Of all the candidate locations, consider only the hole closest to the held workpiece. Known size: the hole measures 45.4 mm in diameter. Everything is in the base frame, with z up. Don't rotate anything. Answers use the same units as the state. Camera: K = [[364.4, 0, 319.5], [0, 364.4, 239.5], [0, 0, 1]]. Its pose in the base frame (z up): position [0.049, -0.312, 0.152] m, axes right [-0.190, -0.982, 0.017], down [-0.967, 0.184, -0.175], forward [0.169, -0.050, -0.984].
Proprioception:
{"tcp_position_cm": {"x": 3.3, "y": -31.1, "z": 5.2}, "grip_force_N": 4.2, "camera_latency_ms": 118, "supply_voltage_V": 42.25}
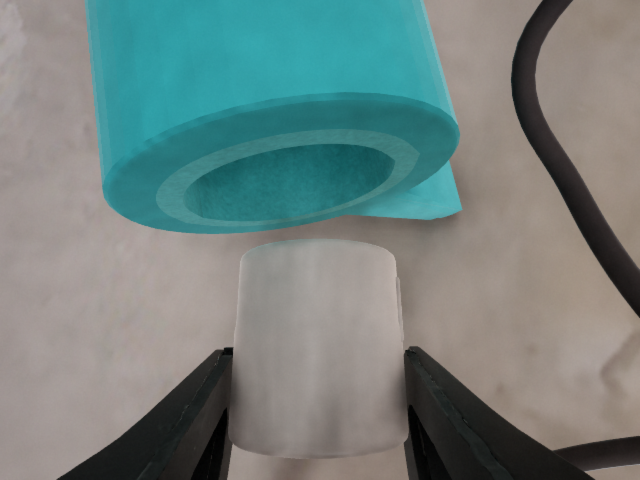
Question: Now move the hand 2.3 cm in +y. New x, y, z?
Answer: {"x": 3.3, "y": -28.8, "z": 5.2}
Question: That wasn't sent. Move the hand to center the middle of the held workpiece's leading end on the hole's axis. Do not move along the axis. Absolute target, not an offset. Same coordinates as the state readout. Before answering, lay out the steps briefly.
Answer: Now at {"x": 3.3, "y": -31.1, "z": 5.2}
Move by {"x": 0.0, "y": 0.4, "z": 2.1}
x: 3.3 + 0.0 = 3.3
y: -31.1 + 0.4 = -30.7
z: 5.2 + 2.1 = 7.3
So: {"x": 3.3, "y": -30.7, "z": 7.3}
